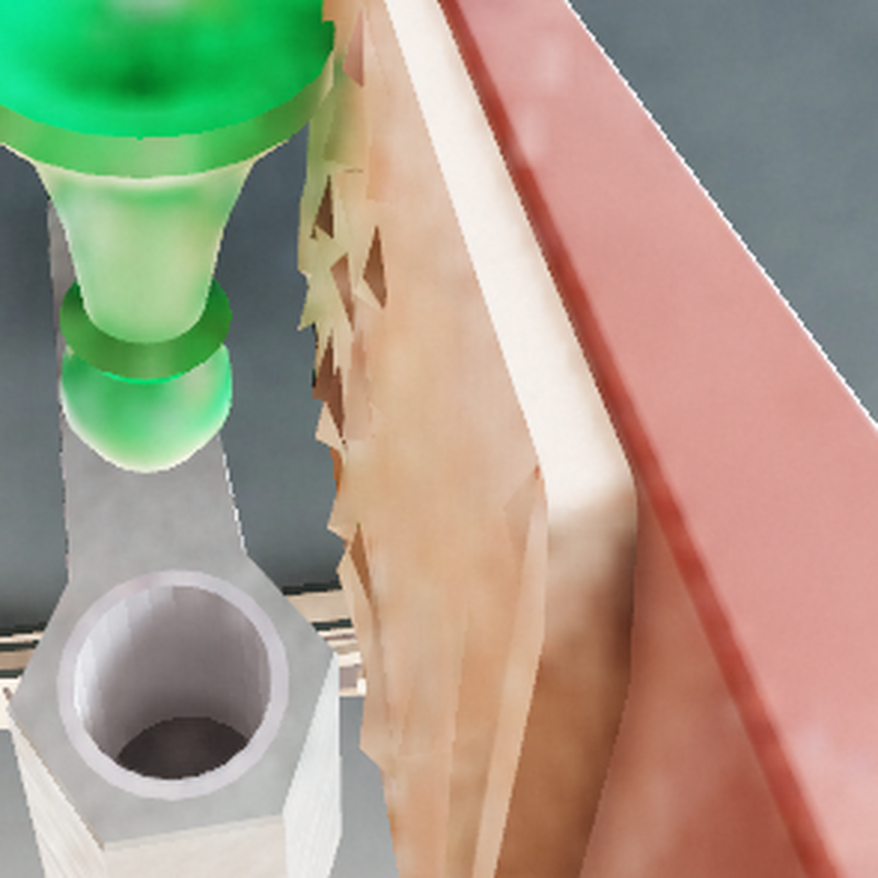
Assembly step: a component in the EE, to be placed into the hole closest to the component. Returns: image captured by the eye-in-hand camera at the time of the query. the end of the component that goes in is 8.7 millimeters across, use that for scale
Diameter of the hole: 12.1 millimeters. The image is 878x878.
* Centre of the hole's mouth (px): [172, 677]
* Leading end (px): [146, 437]
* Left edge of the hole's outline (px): [74, 691]
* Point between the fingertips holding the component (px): [141, 68]
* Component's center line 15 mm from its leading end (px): [144, 217]
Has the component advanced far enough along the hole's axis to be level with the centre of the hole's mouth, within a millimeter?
No
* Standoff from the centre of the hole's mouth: 23 mm
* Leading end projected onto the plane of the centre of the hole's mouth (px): [175, 677]
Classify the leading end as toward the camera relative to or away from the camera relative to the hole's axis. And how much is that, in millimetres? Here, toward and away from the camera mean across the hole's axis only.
0 mm
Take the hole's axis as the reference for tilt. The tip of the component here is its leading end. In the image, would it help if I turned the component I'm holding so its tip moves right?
Yes
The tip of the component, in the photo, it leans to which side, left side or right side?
left
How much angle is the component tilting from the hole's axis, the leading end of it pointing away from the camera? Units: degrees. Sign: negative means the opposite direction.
-3
